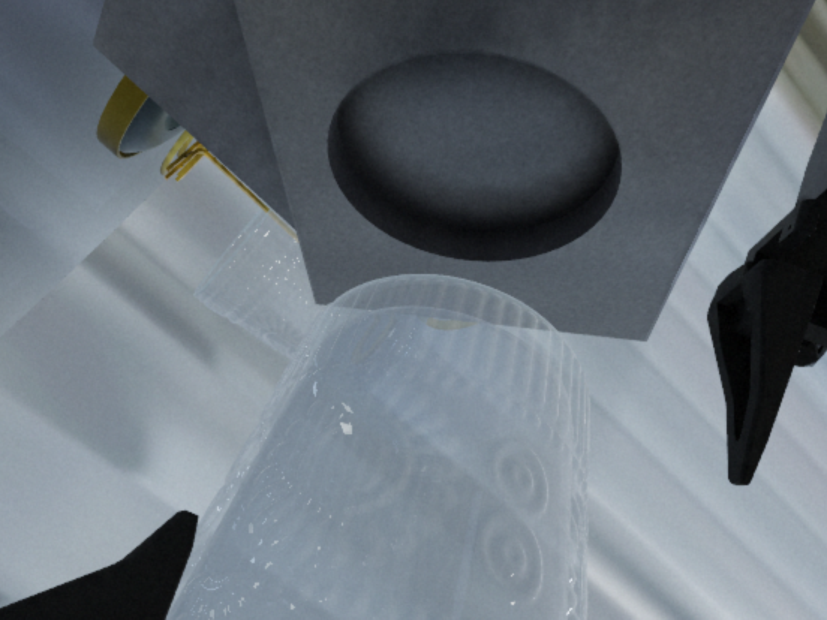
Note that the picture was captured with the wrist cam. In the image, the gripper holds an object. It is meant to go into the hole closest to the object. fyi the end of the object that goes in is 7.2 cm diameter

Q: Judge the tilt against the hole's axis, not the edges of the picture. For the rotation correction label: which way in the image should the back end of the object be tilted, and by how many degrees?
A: Right, 5.7°

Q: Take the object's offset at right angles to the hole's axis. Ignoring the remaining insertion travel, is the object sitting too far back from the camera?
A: Yes.

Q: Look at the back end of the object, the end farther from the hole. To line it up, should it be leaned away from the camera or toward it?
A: Away

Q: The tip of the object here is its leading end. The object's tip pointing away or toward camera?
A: away
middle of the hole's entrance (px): [471, 173]
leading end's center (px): [448, 369]
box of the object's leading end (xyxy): [322, 270, 580, 448]
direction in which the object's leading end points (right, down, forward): [0.19, -0.64, 0.74]
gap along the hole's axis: 38.5 mm
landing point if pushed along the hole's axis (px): [465, 249]
